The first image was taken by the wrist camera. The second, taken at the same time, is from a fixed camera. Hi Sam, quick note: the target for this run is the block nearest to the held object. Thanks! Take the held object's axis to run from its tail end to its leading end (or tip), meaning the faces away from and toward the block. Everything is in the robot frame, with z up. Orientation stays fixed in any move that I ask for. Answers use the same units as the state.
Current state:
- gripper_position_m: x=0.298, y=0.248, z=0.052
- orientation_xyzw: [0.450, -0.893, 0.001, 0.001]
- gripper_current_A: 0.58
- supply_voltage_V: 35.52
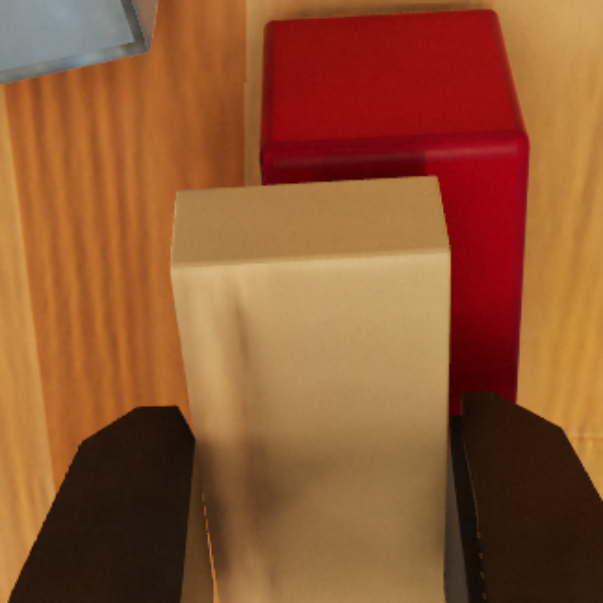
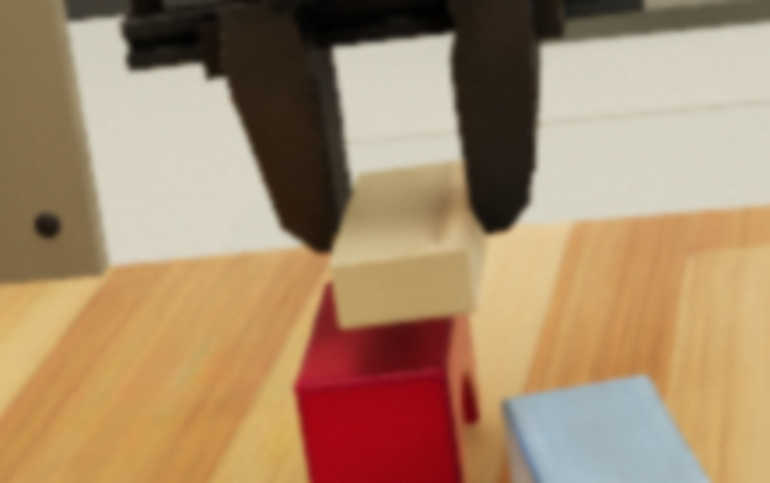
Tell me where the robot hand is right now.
x=0.298, y=0.248, z=0.052
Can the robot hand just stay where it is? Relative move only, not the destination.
x=0.000, y=0.000, z=0.000
